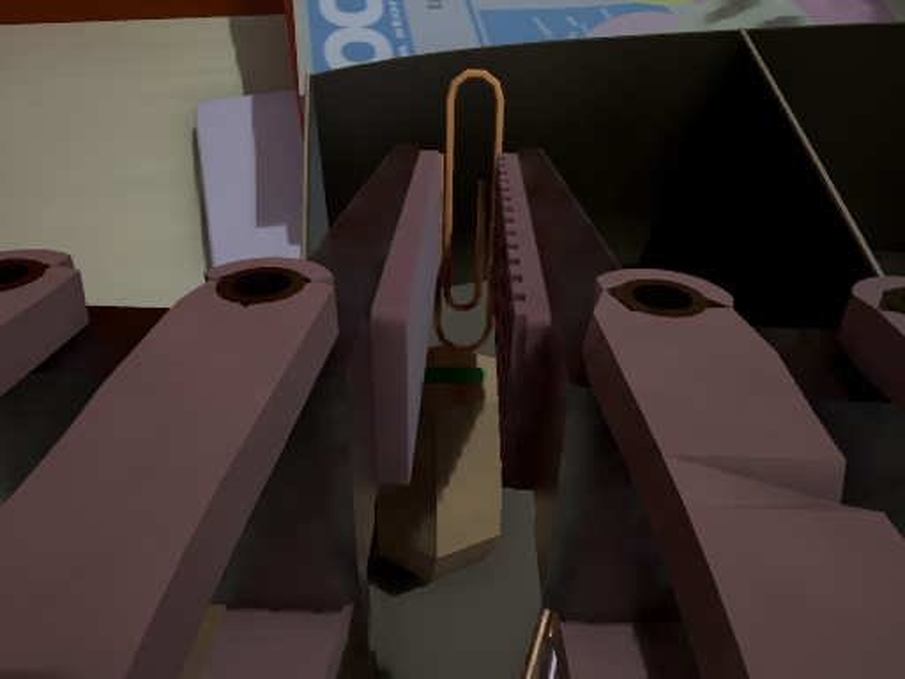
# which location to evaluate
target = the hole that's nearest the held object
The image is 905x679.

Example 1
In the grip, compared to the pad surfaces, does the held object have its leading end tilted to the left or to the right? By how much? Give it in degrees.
0°
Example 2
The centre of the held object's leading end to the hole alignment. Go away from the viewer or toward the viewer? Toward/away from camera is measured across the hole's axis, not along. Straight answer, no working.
Toward
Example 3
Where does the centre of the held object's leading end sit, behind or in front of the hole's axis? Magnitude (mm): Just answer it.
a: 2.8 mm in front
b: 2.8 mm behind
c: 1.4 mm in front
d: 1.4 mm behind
b
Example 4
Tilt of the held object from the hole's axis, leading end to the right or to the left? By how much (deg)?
1° left
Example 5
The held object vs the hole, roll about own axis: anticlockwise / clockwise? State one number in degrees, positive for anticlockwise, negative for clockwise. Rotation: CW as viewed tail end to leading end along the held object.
-1
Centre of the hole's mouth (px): [440, 374]
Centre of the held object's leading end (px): [462, 351]
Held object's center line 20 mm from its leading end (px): [465, 243]
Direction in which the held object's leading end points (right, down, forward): [-0.02, 0.91, 0.41]
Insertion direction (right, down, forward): [-0.01, 0.91, 0.41]
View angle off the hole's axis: 63°
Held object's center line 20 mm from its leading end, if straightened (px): [464, 243]
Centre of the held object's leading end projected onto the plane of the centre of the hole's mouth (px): [462, 368]
